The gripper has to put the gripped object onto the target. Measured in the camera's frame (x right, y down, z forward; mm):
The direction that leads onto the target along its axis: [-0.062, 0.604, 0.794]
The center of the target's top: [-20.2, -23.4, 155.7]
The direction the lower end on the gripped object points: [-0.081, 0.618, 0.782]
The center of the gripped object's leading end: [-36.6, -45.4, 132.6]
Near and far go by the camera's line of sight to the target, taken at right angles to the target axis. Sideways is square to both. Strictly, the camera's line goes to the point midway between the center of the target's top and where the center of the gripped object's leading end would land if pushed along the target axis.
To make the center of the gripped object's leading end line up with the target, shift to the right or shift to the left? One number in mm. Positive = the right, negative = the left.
17.3

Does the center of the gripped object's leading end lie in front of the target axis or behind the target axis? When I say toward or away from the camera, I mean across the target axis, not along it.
behind

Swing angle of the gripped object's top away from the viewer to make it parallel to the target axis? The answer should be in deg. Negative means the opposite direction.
-1

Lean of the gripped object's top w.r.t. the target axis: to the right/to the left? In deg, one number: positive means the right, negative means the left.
1
